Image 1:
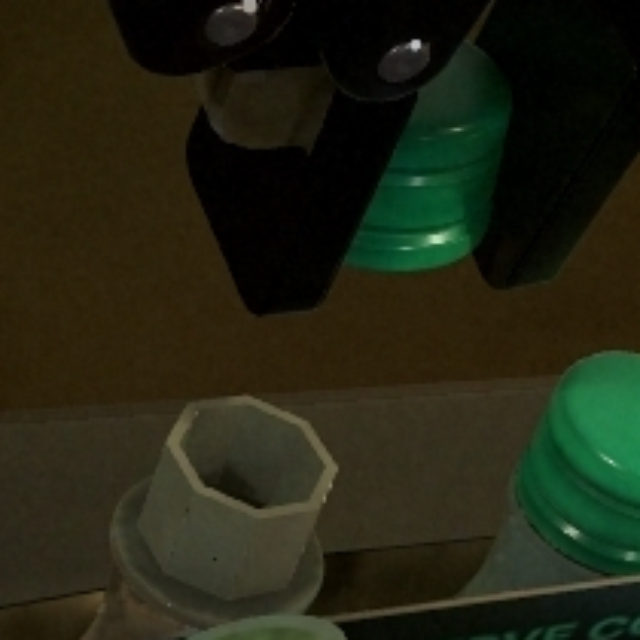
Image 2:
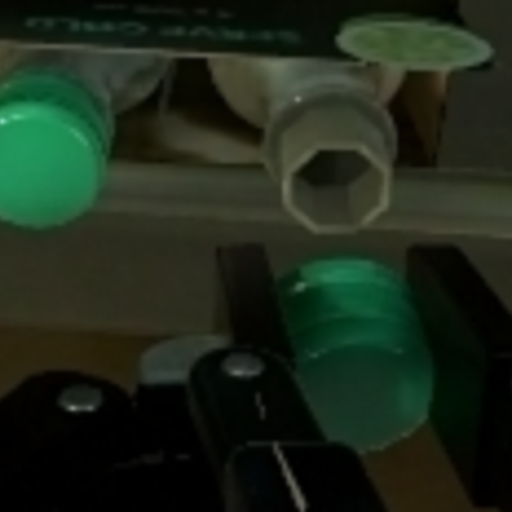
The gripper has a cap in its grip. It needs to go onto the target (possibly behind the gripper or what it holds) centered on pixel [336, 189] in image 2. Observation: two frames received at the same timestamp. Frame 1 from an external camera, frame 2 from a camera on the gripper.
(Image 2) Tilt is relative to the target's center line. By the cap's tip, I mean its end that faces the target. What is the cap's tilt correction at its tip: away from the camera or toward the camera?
The tip needs 9° away from the camera.
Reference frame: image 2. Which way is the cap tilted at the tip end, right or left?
Left
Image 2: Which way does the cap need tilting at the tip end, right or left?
Right
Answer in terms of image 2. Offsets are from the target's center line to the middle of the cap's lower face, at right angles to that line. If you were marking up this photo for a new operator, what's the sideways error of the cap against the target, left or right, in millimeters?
Left, 4.0 mm
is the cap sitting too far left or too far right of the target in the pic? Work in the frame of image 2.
too far left
